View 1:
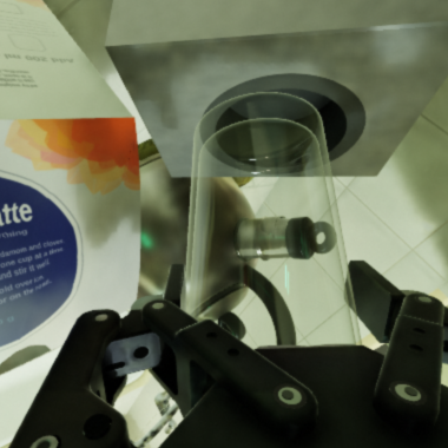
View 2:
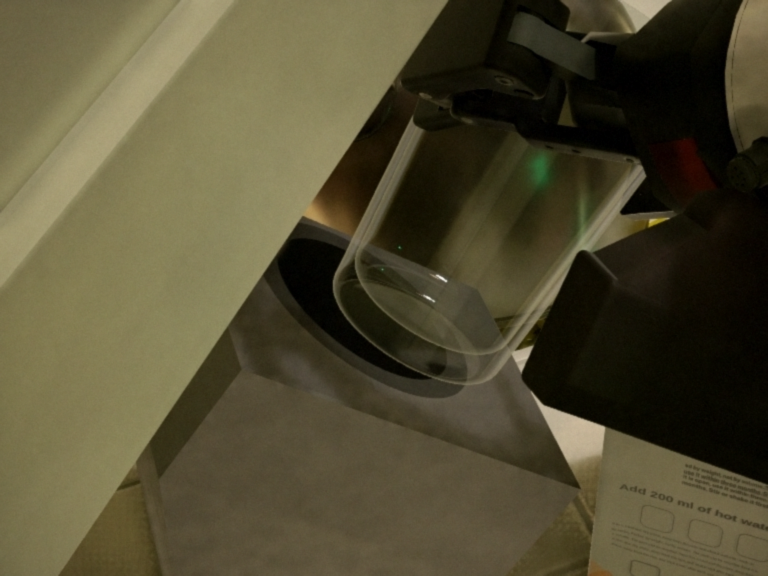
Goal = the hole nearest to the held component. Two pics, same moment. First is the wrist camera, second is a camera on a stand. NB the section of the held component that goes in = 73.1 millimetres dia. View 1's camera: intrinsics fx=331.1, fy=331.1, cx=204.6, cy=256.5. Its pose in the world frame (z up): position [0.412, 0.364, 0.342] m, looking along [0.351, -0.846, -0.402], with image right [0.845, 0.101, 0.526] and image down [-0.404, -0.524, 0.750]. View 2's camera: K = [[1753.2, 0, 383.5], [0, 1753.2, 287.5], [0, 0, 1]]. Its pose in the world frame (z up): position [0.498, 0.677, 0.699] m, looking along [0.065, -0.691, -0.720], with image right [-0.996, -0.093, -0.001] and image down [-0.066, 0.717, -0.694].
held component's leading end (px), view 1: [255, 130]
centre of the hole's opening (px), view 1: [278, 135]
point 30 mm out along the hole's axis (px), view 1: [277, 181]
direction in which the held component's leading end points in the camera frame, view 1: [-0.02, -0.98, 0.19]
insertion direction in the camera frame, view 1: [0.08, -0.97, 0.24]
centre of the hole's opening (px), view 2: [363, 307]
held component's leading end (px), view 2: [412, 330]
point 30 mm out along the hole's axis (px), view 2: [410, 246]
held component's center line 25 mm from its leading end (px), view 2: [445, 275]
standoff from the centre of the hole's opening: 6.6 mm
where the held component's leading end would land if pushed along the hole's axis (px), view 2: [401, 343]
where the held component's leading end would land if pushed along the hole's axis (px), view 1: [256, 119]
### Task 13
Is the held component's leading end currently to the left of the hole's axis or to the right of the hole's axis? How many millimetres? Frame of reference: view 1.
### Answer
12.7 mm left
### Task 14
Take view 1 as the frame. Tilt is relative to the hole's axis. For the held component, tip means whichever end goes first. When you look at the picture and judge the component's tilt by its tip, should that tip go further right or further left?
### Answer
The tip should go further right.
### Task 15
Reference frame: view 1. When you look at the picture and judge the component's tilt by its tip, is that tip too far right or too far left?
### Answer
The tip is too far left.
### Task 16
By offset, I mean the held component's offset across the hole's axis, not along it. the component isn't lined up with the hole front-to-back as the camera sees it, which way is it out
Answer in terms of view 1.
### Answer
forward, toward the camera
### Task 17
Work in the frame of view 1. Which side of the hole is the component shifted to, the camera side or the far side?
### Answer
The camera side, 15.0 mm.
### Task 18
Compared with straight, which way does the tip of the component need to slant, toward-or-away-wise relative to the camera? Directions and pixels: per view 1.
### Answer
Away from the camera
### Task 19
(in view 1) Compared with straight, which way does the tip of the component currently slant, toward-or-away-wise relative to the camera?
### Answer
Toward the camera
